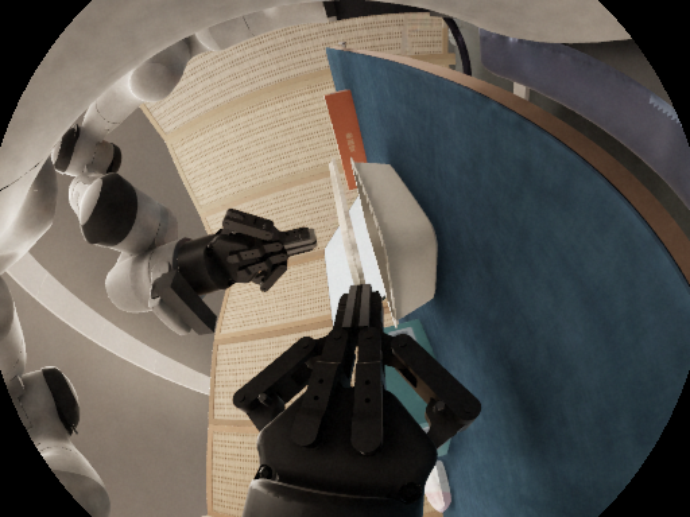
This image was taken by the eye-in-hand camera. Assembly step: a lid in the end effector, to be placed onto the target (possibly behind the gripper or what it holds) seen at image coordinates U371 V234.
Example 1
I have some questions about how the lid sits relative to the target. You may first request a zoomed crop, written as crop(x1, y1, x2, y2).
crop(220, 40, 590, 410)
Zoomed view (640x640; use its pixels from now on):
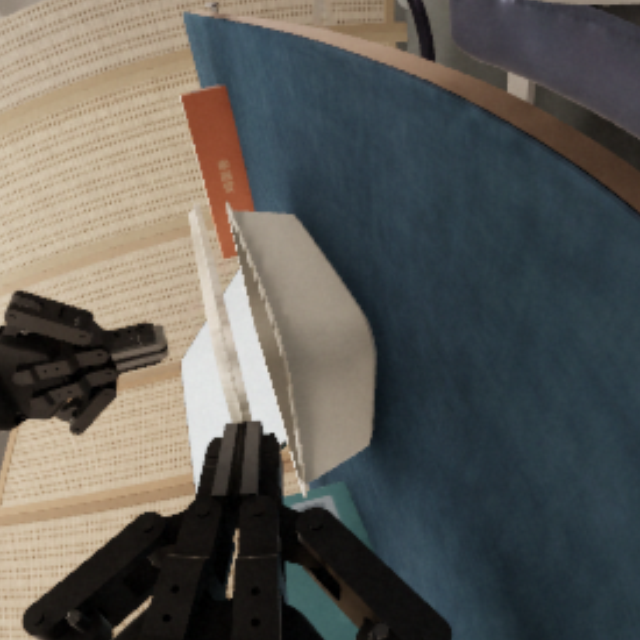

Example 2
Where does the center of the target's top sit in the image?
(262, 335)

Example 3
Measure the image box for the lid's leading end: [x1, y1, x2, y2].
[195, 190, 276, 531]

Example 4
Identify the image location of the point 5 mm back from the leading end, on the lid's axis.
(224, 341)

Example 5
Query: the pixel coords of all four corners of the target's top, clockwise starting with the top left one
(222, 191), (284, 351), (307, 515), (253, 328)

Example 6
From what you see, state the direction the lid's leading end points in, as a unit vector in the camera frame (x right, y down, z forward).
[0.97, -0.23, -0.05]

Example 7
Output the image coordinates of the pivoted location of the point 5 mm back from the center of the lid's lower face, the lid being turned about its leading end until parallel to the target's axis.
(224, 342)

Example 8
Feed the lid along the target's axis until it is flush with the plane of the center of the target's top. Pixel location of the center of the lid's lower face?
(263, 332)

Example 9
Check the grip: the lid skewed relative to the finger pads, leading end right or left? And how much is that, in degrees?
Hard to tell from this view: somewhere between 56° right and 94° right. I'd look again from closer, or from another side.

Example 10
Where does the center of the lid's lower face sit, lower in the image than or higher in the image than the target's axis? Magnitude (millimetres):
higher, 1.6 mm

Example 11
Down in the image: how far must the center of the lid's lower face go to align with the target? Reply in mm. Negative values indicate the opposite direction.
1.6

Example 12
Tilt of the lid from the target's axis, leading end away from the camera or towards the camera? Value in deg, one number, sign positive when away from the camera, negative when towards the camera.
1

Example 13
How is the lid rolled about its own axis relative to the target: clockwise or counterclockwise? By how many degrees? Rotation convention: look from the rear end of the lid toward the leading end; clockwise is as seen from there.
counterclockwise, 1°
